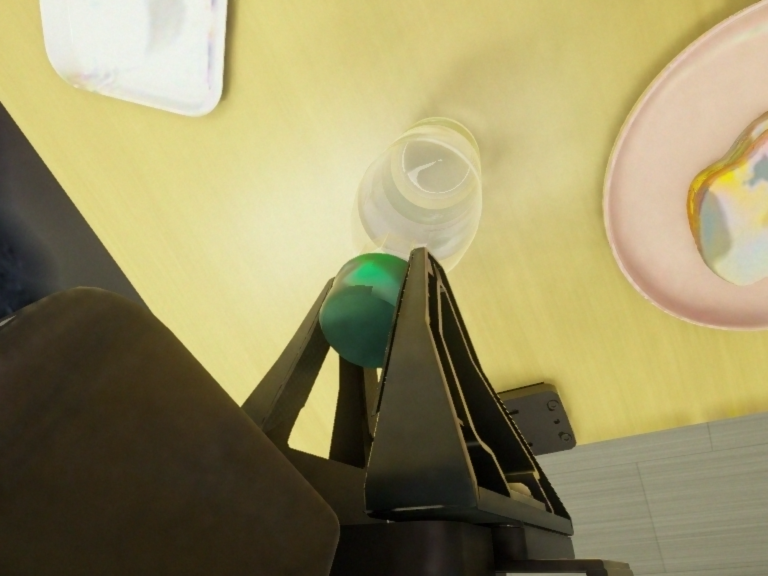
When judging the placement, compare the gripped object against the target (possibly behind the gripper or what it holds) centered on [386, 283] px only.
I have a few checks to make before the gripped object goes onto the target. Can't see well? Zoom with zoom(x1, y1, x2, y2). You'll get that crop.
zoom(300, 170, 480, 350)
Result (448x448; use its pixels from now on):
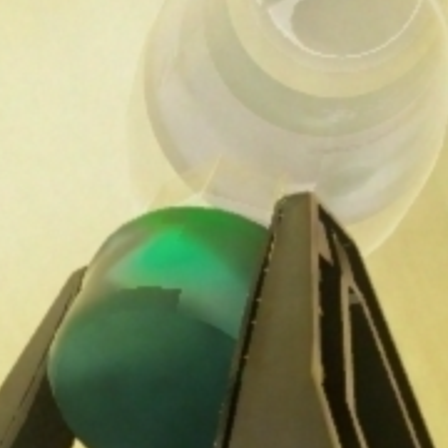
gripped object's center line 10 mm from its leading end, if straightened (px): (189, 352)
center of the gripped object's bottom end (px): (204, 315)
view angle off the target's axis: 27°
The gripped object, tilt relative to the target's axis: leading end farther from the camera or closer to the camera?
closer
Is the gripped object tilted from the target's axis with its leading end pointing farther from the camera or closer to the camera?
closer
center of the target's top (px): (215, 281)
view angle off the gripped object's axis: 37°
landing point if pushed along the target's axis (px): (211, 297)
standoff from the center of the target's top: 5 mm
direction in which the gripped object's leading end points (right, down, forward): [0.22, -0.55, 0.80]
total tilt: 8°
